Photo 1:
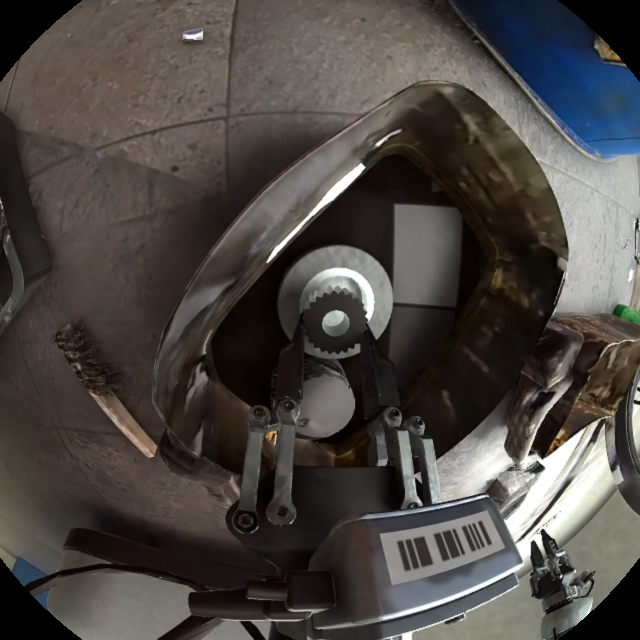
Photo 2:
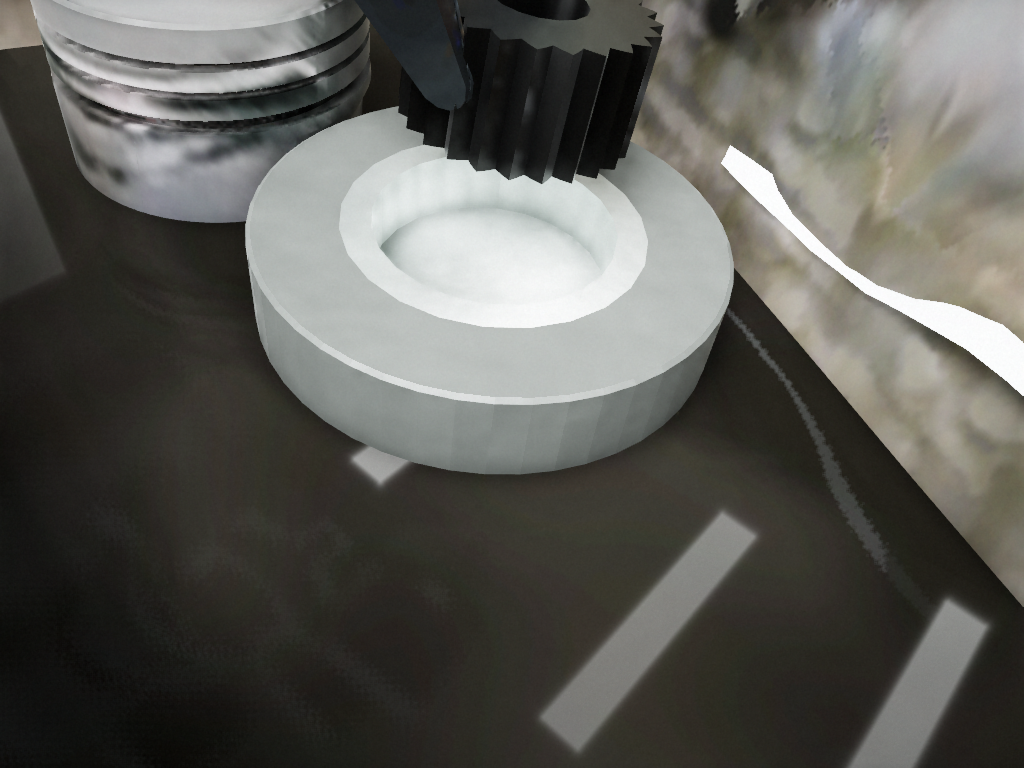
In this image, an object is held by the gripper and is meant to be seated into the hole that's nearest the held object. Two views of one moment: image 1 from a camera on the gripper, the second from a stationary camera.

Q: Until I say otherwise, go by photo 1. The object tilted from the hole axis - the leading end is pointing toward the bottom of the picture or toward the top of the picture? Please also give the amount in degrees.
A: 3 deg down
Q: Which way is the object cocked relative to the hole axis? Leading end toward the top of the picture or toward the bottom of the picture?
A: Down
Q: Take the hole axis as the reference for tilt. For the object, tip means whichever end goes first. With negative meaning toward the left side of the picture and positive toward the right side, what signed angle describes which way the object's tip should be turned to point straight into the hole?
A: -5°
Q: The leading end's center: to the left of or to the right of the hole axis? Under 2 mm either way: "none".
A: Left
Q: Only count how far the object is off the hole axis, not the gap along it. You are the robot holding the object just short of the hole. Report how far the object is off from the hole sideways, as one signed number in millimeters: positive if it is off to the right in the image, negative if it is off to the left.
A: -7.1 mm
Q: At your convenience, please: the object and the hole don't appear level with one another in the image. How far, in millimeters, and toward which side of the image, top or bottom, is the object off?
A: Toward the bottom, 1.3 mm
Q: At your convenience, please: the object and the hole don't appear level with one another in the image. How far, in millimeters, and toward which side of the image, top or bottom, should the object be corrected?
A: Toward the top, 1.3 mm
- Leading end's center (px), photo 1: (332, 314)
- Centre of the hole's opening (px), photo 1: (337, 305)
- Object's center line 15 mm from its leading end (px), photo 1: (334, 321)
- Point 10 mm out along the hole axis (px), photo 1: (341, 309)
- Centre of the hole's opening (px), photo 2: (495, 222)
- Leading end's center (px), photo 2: (514, 121)
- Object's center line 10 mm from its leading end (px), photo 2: (526, 64)
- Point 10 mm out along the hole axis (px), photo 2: (501, 173)
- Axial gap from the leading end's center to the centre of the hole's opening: 15.9 mm
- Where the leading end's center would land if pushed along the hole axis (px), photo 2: (504, 199)
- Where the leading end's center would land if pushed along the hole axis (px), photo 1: (327, 307)
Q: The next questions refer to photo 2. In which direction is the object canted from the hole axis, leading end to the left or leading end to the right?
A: Left
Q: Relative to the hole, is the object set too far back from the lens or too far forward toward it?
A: Too far back from the lens, 7.2 mm.
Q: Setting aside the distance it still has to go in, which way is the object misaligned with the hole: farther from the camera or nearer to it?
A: Farther
